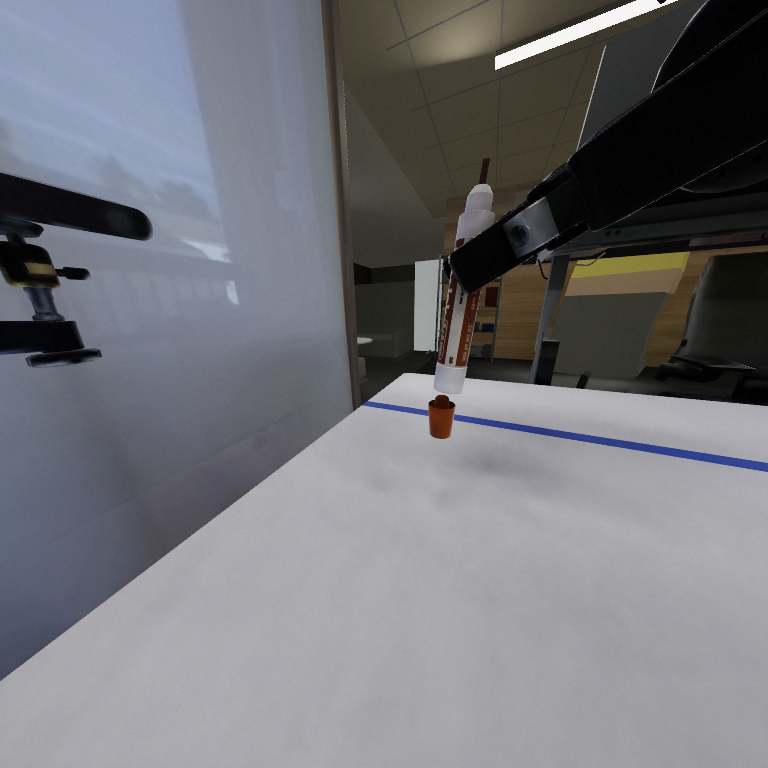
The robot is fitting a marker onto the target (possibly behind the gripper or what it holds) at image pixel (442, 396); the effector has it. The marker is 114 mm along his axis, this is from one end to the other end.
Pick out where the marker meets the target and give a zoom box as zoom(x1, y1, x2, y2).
zoom(380, 330, 480, 430)
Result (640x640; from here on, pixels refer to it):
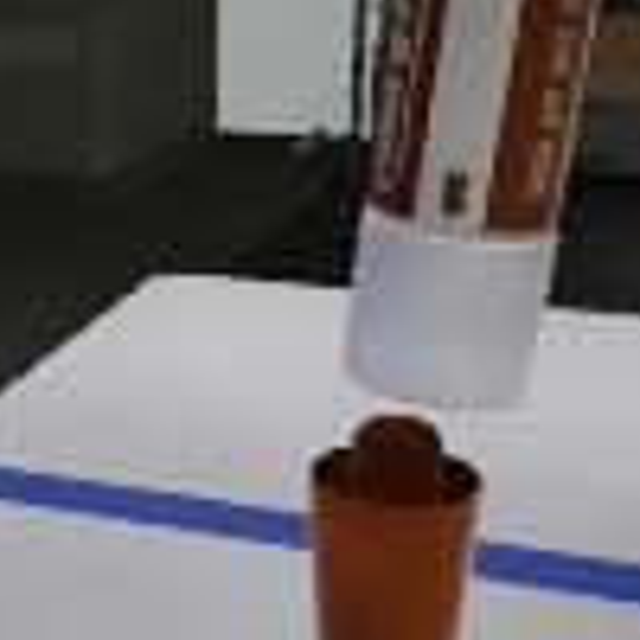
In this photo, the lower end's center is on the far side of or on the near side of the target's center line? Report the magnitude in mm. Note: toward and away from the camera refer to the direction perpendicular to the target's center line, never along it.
near side, 7 mm
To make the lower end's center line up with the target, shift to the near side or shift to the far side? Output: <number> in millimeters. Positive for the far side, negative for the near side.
7
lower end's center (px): (432, 379)
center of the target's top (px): (398, 425)
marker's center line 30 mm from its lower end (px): (484, 73)
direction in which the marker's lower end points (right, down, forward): [-0.07, 0.94, 0.32]
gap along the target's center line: 8 mm
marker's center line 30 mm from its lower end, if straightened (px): (453, 71)
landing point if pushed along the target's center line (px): (427, 453)
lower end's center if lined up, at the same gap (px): (402, 354)
